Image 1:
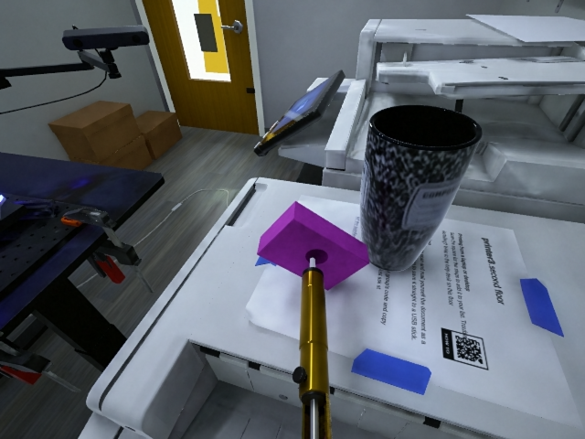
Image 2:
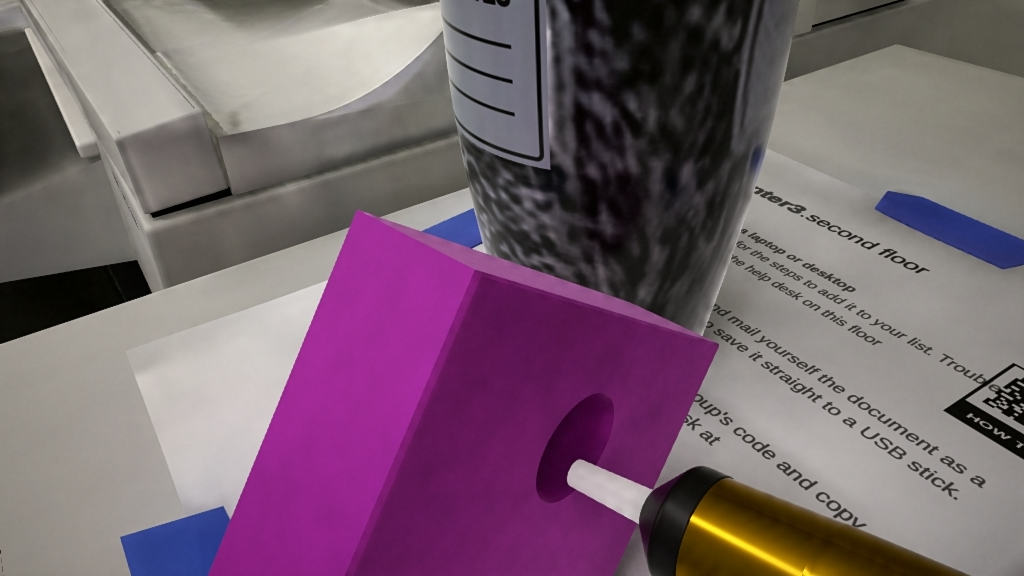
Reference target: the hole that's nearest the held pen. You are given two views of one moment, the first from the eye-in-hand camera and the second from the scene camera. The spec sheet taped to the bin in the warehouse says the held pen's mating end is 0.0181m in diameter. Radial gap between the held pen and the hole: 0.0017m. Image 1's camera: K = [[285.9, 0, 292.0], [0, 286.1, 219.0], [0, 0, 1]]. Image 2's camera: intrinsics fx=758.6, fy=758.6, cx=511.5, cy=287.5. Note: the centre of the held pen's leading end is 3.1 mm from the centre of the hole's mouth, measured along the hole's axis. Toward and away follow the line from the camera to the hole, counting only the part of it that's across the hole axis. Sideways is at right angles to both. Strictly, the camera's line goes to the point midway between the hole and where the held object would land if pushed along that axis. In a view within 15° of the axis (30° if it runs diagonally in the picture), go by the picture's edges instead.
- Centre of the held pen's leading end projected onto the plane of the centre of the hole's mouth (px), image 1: (312, 257)
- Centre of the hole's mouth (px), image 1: (316, 256)
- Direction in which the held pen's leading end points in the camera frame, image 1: [0.05, -0.54, 0.84]
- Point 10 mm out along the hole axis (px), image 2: (623, 478)
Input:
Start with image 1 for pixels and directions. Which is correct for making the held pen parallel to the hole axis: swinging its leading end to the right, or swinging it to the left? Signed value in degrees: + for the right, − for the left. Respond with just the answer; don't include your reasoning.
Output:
1
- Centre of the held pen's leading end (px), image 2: (576, 472)
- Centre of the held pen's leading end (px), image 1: (312, 259)
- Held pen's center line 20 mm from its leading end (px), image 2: (679, 523)
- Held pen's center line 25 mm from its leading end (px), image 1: (312, 278)
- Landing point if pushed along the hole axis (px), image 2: (562, 463)
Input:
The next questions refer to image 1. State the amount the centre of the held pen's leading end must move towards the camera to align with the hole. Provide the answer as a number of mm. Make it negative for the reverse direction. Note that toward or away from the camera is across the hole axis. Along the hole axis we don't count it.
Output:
0.5
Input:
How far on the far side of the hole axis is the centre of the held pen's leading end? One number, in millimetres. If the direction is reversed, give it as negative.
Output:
0.5
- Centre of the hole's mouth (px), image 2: (576, 448)
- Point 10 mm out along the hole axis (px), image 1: (316, 265)
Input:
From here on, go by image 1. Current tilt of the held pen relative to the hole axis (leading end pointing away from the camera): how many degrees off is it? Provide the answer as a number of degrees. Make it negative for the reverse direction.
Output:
9
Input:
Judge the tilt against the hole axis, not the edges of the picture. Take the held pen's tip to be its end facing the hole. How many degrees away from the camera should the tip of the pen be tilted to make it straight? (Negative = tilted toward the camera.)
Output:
-9°
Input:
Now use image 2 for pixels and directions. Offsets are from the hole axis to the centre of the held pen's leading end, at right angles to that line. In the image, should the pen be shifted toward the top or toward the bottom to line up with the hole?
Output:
Toward the top
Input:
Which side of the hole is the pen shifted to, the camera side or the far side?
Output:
The camera side, 1.9 mm.
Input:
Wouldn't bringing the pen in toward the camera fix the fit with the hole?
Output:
No
